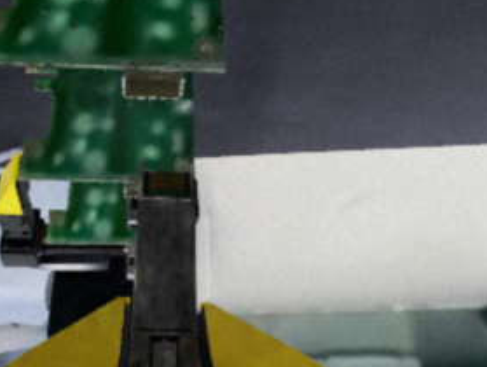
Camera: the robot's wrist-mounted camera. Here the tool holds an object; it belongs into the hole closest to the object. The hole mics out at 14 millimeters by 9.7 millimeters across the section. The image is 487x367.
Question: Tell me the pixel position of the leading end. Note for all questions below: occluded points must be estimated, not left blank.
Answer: (166, 168)
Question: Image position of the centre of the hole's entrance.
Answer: (153, 87)
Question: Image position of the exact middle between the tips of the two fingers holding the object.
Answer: (164, 365)
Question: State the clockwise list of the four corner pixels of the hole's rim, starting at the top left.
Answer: (125, 76), (182, 78), (179, 98), (125, 96)
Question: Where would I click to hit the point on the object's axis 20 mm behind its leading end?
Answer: (165, 244)
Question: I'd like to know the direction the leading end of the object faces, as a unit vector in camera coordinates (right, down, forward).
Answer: [-0.01, -0.80, 0.60]
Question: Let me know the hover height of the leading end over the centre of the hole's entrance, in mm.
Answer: 18
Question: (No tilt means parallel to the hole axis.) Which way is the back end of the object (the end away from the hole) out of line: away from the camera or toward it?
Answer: Toward it
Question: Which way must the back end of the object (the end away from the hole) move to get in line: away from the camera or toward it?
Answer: Away from the camera
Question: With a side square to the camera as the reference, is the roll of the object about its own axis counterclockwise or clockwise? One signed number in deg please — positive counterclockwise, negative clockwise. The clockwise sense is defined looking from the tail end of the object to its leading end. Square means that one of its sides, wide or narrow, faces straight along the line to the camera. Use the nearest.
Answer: -3
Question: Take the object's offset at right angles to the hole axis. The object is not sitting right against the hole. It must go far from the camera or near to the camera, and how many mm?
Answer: Near to the camera, by 10 mm.
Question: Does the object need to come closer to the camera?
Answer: Yes.
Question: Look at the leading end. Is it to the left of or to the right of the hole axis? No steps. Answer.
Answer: right
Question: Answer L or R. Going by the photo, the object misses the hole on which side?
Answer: R
